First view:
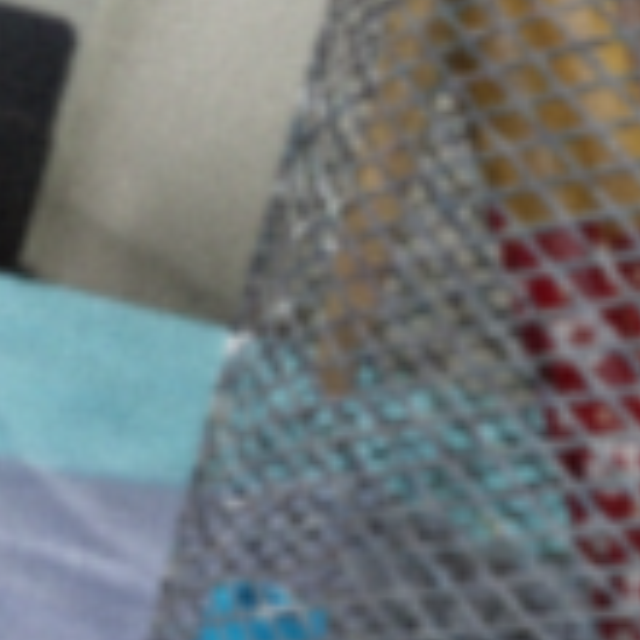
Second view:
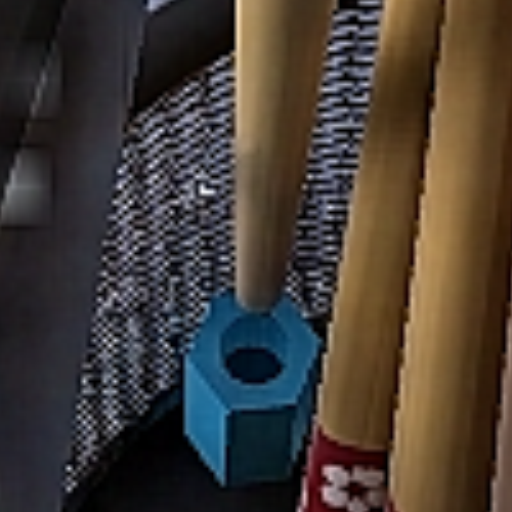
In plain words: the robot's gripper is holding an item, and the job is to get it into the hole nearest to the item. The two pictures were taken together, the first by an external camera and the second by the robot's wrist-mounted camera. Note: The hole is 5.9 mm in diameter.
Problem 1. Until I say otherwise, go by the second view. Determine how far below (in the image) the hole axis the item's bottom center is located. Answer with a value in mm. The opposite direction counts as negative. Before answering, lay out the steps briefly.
Bottom at (258, 293), hole at (254, 349)
Gap along the axis ≈ 18.1 mm
Pushed straight in, it lands at (255, 342)
Its miss has a component of 6.3 px toward the top of the picture
Scale that way ≈ 12.13 px/mm
Offset = 6.3 / 12.13 = 0.5 mm
So: -0.5
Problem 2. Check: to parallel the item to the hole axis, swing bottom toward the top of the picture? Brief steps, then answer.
Bottom at (258, 293)
50 mm back along its center line: (279, 75)
If it were straight, that would be at (271, 126)
The difference has a component of 51.3 px toward the top of the picture
At about 14.41 px/mm, that's 51.3 / 14.41 = 3.6 mm
Its top leans asin(3.6 / 50) = 4° that way, so its bottom points toward the bottom of the picture
So: yes
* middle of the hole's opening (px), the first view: (270, 603)
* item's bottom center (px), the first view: (329, 399)
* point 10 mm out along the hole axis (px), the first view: (305, 492)
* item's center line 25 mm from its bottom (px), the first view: (403, 102)
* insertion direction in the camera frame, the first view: [-0.31, 0.92, 0.23]
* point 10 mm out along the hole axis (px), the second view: (256, 322)
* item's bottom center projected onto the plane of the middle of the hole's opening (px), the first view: (265, 601)
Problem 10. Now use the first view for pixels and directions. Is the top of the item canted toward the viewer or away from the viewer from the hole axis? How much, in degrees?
away, 1°
